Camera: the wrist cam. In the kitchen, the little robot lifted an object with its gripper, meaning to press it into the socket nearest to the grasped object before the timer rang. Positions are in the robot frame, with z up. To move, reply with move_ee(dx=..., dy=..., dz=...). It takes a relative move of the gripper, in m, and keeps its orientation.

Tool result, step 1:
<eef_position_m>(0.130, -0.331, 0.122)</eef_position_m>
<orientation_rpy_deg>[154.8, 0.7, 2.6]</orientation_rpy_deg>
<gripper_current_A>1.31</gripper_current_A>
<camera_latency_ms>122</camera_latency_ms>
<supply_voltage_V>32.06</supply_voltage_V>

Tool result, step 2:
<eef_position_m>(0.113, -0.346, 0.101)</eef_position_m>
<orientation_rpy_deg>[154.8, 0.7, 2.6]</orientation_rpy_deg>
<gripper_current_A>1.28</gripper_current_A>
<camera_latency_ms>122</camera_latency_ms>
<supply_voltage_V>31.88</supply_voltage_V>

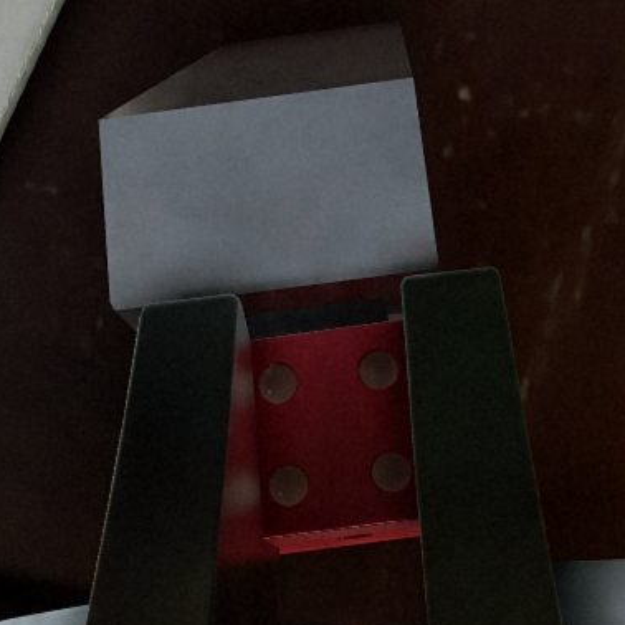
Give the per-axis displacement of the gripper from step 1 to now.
(-0.017, -0.015, -0.021)
